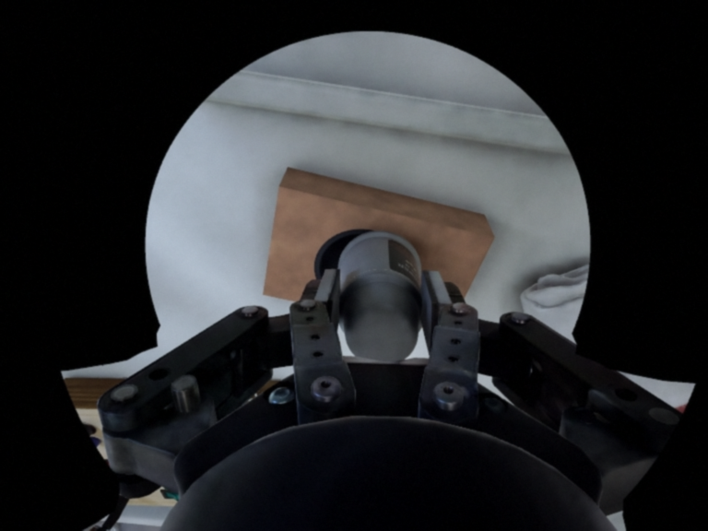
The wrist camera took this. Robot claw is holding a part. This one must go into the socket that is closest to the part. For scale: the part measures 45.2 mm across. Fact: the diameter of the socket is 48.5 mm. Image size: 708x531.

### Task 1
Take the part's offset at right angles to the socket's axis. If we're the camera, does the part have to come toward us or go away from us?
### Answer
away from us

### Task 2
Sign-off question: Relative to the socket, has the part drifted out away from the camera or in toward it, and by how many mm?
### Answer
In toward the camera, 5.4 mm

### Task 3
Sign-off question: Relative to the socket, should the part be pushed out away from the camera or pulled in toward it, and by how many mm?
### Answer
Out away from the camera, 5.4 mm

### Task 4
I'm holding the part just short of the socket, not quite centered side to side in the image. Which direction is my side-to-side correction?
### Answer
Leftward.

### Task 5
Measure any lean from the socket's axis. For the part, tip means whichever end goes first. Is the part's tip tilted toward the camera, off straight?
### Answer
No.
